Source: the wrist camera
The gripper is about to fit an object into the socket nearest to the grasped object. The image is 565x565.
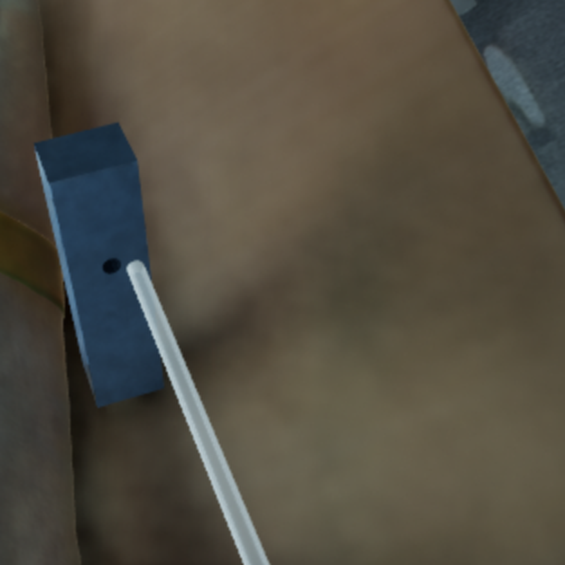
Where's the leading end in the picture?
[135, 267]
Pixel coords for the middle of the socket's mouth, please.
[111, 266]
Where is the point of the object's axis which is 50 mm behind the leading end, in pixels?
[179, 374]
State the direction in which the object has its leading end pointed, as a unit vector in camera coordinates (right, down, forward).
[-0.28, -0.71, 0.65]
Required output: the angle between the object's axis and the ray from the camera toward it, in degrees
44°
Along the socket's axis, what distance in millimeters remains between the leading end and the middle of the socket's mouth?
1 mm
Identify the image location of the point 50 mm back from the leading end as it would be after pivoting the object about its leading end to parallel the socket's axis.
[181, 372]
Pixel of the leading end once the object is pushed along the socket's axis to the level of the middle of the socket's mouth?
[134, 265]
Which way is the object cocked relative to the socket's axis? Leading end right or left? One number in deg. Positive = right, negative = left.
1
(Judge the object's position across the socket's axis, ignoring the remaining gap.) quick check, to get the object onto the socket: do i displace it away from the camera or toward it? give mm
toward the camera, 4 mm
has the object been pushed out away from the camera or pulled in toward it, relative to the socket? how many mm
pushed out away from the camera, 4 mm
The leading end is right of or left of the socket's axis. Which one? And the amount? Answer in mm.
Right, 7 mm
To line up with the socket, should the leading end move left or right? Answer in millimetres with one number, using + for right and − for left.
-7
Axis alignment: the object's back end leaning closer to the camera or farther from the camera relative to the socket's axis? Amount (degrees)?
Farther, 1°
